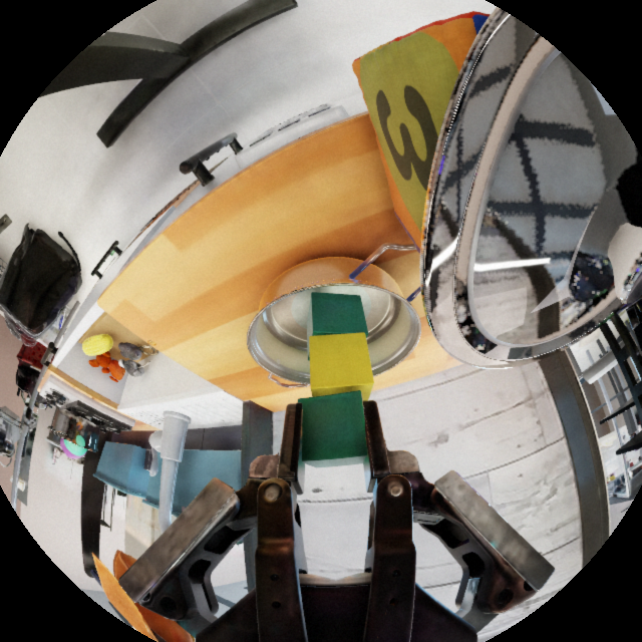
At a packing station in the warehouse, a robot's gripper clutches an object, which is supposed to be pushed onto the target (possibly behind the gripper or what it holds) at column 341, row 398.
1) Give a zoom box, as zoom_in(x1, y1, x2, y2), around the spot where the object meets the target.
zoom_in(280, 320, 450, 490)
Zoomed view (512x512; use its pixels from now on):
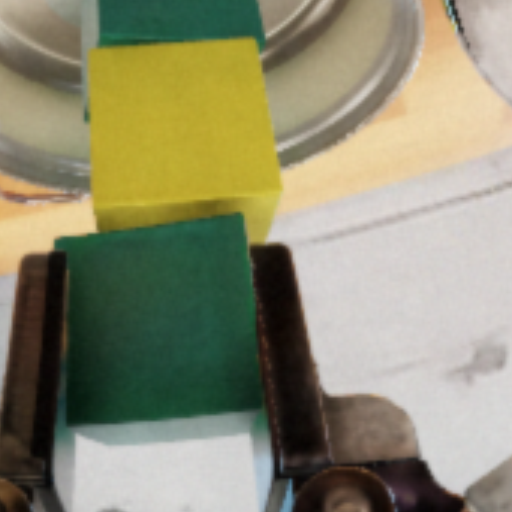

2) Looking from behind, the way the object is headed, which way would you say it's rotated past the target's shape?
Counterclockwise.

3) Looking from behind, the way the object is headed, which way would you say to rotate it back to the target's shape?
Clockwise.

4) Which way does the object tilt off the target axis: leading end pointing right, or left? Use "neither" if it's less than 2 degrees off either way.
neither

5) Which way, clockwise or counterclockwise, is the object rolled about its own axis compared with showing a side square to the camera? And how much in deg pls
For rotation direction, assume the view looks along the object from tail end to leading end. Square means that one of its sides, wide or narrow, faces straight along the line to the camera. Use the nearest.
Counterclockwise, 10 degrees

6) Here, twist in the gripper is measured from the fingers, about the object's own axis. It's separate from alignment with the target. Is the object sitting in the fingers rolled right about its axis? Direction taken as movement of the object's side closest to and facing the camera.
No

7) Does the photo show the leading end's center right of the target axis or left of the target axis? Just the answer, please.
Left

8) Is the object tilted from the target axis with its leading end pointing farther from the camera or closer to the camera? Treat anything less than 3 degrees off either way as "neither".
neither
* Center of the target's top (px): x=186, y=236
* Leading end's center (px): x=164, y=256
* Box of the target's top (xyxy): [90, 192, 285, 270]
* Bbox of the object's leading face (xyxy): [51, 209, 259, 292]
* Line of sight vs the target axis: 69 degrees
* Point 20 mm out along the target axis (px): x=196, y=353
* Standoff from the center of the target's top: 0.0031 m
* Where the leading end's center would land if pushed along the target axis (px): x=162, y=239
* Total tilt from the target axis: 1 degree
